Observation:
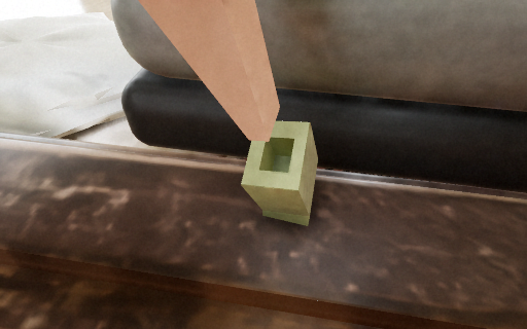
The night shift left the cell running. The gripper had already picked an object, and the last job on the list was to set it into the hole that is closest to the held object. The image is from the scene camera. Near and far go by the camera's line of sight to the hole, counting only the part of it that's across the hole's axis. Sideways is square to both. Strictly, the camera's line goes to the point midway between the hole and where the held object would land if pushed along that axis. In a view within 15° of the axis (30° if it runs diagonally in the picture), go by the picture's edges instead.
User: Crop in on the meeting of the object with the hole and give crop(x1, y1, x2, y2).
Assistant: crop(110, 0, 370, 260)
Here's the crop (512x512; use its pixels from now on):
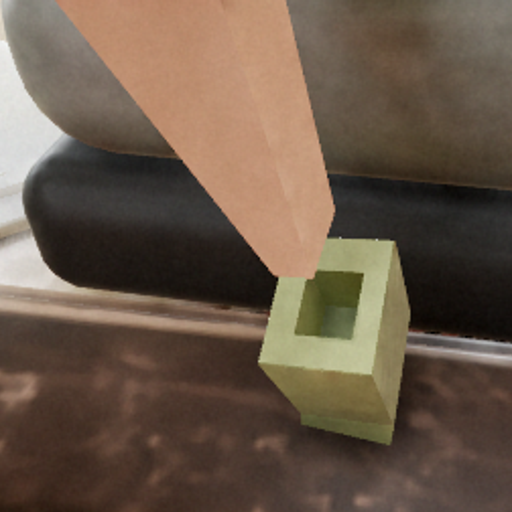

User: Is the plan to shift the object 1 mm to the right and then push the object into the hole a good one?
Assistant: Not yet. That move goes the wrong way. Swing the object's back end 7 deg toward the viewer, pivoting on its leading end. Turn it 3 deg anticlockwise, as seen from its back end. Shift the object 1 mm to the left. Then push it straight in.
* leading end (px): (305, 242)
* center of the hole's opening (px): (329, 303)
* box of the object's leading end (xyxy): [273, 209, 335, 279]
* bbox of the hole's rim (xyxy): [293, 269, 364, 340]
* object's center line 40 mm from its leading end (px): (225, 80)
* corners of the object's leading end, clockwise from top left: (297, 209), (335, 210), (313, 279), (273, 276)
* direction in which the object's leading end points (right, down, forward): [0.30, 0.50, 0.81]
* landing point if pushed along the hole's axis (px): (332, 302)
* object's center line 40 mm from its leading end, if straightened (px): (238, 97)
